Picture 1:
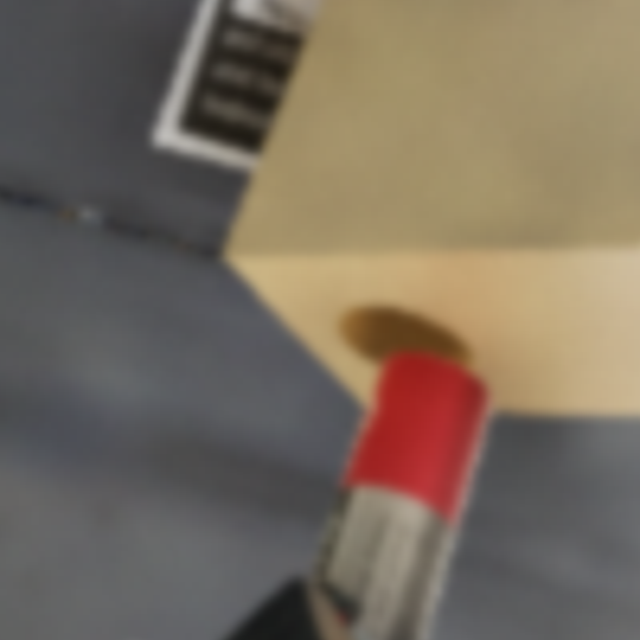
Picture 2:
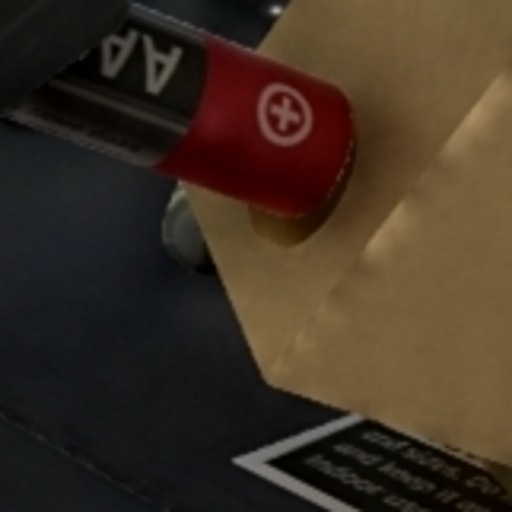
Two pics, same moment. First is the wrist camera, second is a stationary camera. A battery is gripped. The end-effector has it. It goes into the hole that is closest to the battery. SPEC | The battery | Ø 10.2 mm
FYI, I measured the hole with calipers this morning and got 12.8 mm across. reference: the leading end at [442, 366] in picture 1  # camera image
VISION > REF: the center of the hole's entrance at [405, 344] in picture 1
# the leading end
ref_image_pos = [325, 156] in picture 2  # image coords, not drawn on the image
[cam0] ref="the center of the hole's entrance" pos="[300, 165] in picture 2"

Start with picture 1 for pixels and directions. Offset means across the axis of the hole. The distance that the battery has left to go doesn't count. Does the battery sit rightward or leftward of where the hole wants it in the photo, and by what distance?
Rightward, 4 mm
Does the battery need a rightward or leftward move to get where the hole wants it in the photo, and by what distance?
Leftward, 4 mm
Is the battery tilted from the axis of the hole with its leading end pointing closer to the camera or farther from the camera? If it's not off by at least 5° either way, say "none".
none
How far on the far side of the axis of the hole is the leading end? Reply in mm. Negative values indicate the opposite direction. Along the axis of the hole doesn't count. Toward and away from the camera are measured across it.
1
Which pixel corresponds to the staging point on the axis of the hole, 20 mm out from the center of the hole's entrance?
[339, 563]
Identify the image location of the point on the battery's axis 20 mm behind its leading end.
[373, 587]
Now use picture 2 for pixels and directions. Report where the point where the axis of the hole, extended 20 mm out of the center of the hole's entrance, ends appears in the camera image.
[73, 73]
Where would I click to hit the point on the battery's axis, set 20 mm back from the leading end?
[88, 66]
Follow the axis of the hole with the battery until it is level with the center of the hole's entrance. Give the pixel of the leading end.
[332, 159]
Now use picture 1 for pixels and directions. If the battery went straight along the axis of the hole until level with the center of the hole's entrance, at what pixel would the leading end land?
[443, 360]
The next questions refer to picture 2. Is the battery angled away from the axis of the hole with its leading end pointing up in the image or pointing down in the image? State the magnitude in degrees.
up, 1°
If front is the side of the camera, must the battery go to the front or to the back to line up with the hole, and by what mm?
To the back, 3 mm.
